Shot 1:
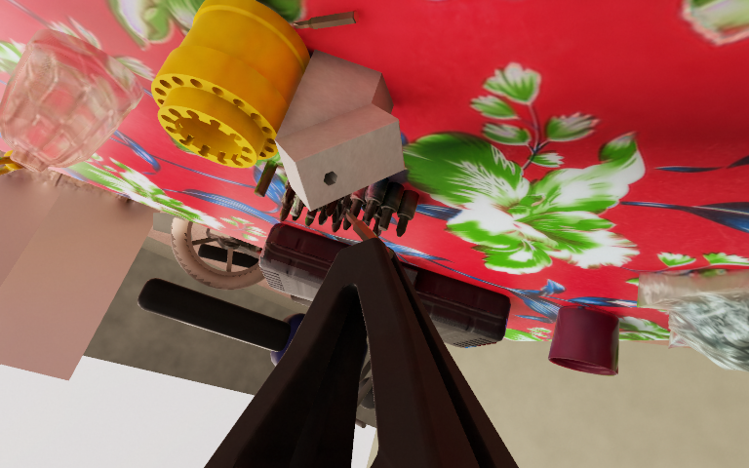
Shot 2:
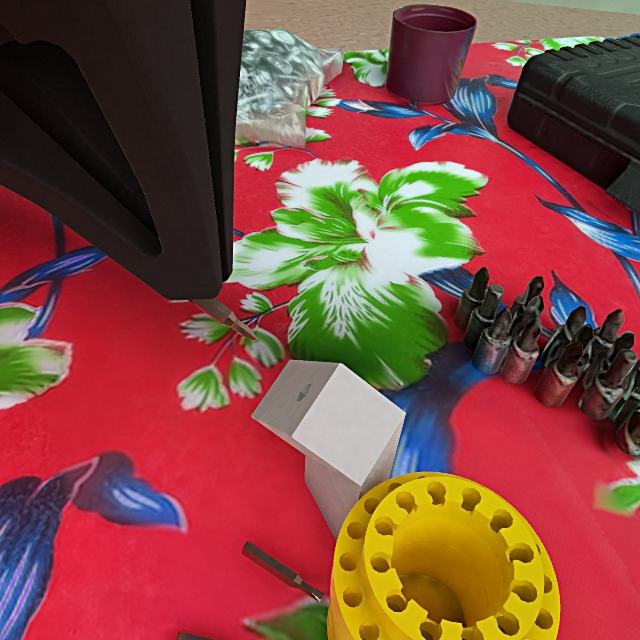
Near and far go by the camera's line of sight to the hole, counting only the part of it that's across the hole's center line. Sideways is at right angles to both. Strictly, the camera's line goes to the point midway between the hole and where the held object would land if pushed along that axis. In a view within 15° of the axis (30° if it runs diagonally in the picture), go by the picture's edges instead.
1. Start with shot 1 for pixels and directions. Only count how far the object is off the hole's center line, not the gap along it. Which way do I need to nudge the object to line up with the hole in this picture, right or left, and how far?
Right, 4 mm

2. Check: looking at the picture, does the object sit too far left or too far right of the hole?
Too far left

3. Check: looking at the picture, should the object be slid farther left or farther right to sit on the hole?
Farther right

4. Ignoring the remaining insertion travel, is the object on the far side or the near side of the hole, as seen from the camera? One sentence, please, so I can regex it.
It is on the far side.

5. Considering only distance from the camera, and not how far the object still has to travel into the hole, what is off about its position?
It is too far from the camera
